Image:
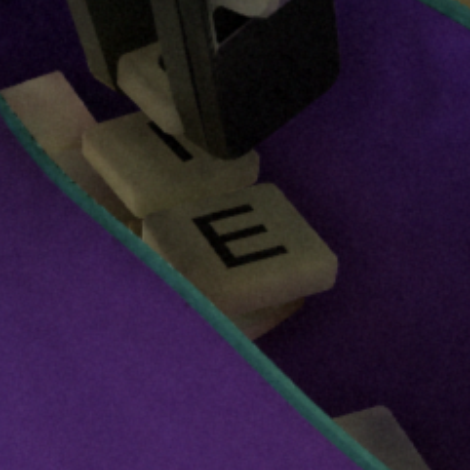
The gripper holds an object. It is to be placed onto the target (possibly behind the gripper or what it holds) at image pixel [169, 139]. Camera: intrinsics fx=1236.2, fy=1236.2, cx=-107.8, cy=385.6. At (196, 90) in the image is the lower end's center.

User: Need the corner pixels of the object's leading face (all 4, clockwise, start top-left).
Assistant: (105, 75), (222, 46), (293, 106), (168, 139)
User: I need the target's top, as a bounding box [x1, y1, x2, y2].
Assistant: [78, 89, 265, 195]
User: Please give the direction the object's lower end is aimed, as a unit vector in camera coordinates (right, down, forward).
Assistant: [0.08, 0.73, 0.68]
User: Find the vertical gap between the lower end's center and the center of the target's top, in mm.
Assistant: 5.3
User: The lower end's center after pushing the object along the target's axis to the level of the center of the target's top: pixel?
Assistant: (195, 122)
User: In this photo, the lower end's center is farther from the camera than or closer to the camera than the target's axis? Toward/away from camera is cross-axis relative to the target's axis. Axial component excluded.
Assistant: farther
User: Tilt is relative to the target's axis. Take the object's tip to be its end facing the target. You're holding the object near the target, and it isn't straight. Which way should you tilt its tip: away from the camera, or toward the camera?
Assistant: away
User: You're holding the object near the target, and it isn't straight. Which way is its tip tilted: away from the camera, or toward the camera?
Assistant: toward
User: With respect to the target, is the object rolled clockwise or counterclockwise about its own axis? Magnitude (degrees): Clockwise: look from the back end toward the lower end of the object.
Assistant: 0.2° counterclockwise
